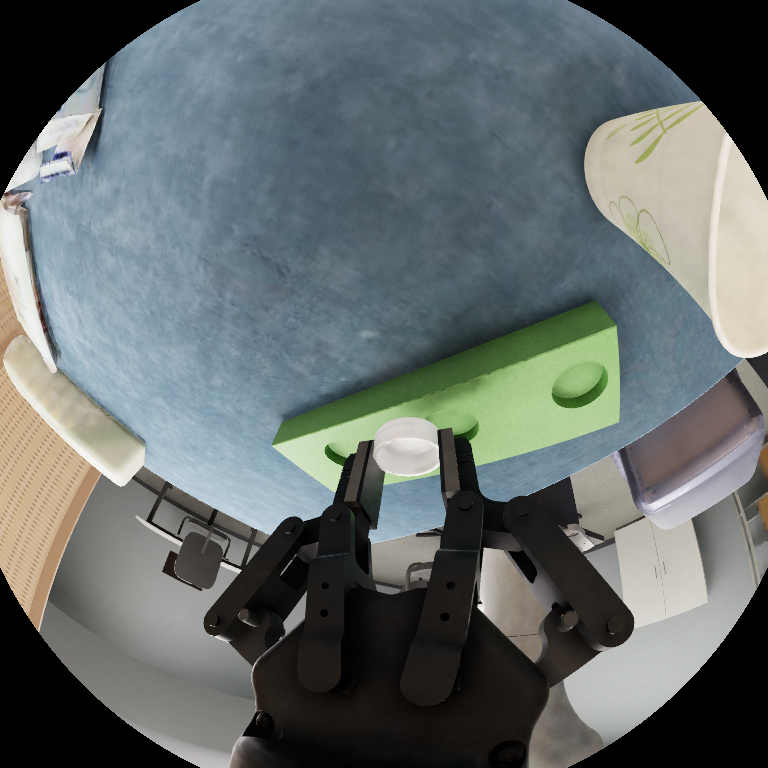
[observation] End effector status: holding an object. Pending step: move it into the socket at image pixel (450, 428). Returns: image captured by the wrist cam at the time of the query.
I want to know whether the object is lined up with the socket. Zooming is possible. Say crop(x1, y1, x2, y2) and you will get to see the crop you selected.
crop(290, 300, 540, 550)
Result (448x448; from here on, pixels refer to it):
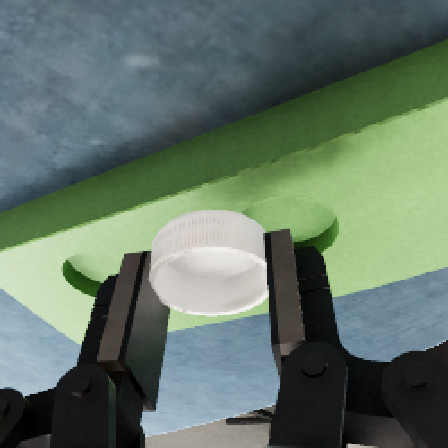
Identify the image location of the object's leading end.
(212, 243)
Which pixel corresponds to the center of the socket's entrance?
(287, 230)
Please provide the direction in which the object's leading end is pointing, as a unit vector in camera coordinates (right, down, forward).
[0.05, -0.68, 0.73]
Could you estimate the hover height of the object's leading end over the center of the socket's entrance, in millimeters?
20.1 mm
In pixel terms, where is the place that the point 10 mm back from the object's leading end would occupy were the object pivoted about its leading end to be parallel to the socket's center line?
(208, 274)
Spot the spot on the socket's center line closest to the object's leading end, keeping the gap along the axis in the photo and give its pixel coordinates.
(286, 284)
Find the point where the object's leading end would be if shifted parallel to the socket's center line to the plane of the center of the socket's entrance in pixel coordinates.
(218, 188)
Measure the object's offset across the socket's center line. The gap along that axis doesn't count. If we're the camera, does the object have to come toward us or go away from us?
away from us
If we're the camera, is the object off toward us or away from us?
toward us
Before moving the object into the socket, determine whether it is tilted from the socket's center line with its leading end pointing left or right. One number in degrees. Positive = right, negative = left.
-6
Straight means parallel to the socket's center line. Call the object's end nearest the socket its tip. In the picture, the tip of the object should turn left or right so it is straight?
right
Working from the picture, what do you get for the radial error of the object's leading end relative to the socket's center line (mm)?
28.3 mm
